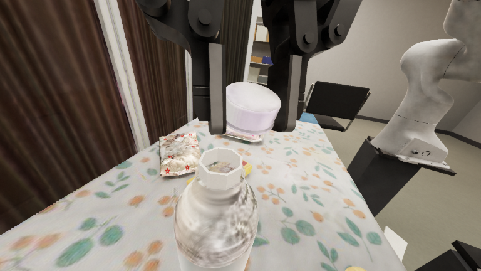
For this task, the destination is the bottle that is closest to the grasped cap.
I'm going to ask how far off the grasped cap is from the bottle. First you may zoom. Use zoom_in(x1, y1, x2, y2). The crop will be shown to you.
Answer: zoom_in(170, 50, 320, 200)
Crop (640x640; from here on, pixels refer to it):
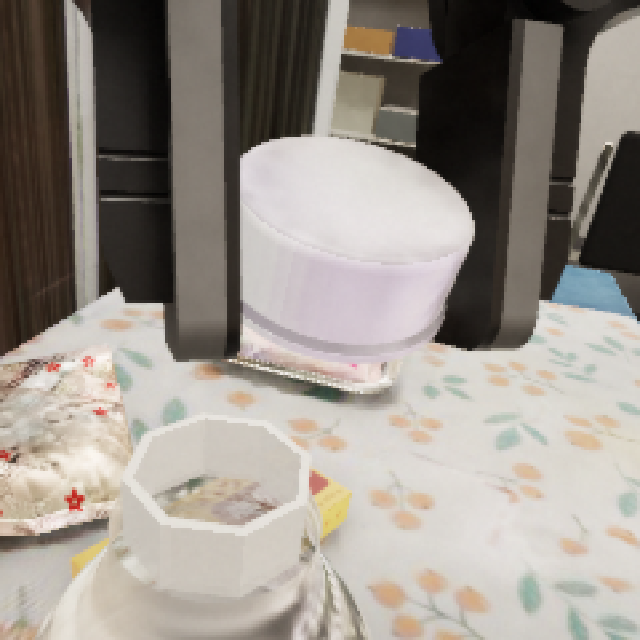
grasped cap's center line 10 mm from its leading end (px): [347, 217]
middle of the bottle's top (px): [221, 465]
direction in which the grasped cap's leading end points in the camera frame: [-0.18, 0.71, 0.68]
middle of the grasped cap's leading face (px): [330, 282]
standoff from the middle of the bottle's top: 23.2 mm
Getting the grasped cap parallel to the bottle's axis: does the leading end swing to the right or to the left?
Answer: right
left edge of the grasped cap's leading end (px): [213, 261]
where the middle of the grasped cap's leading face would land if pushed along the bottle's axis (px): [309, 425]
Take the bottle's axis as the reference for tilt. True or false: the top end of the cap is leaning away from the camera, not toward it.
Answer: False
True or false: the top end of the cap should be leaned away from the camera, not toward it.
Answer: True
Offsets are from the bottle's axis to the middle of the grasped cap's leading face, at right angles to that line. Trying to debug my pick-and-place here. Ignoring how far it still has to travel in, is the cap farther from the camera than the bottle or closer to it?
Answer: Farther
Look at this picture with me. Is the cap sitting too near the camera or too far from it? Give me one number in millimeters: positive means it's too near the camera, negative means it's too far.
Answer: -11.9 mm
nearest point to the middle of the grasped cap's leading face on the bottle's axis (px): [231, 307]
